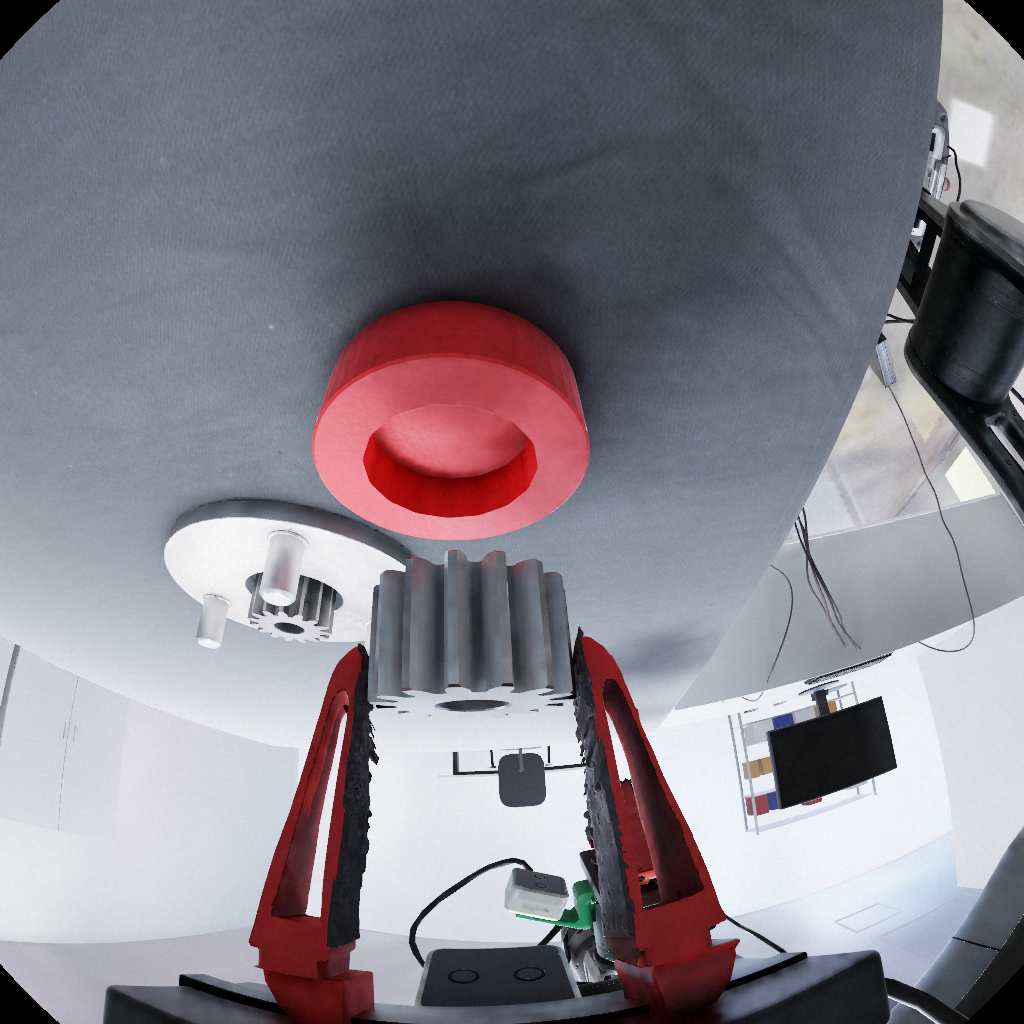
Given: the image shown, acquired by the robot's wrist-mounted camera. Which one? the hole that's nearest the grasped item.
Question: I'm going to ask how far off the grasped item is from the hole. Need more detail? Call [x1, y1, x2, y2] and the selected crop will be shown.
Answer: [230, 310, 720, 800]
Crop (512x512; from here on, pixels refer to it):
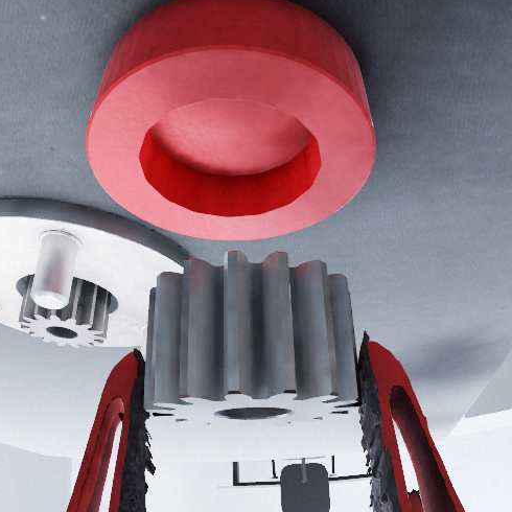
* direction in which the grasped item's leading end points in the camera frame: [-0.06, -0.84, 0.53]
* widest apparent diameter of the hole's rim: 183 px
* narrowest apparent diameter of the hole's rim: 118 px
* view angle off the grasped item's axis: 67 deg

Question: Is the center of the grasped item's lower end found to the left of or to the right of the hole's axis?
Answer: right

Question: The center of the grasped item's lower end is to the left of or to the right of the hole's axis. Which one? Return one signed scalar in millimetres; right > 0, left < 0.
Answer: 4.9
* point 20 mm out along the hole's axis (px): (228, 234)
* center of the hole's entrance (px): (230, 165)
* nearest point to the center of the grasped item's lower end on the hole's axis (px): (226, 291)

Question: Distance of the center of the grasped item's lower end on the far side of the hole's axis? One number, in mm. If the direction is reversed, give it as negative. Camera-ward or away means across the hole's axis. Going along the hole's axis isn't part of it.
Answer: 1.9
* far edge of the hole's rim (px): (230, 217)
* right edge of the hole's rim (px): (320, 167)
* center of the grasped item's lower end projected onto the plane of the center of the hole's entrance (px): (249, 170)

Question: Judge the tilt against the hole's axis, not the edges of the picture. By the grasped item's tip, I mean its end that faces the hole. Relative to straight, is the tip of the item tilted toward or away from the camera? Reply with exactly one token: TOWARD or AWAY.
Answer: TOWARD
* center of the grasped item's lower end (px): (250, 295)
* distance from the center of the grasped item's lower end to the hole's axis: 5.3 mm
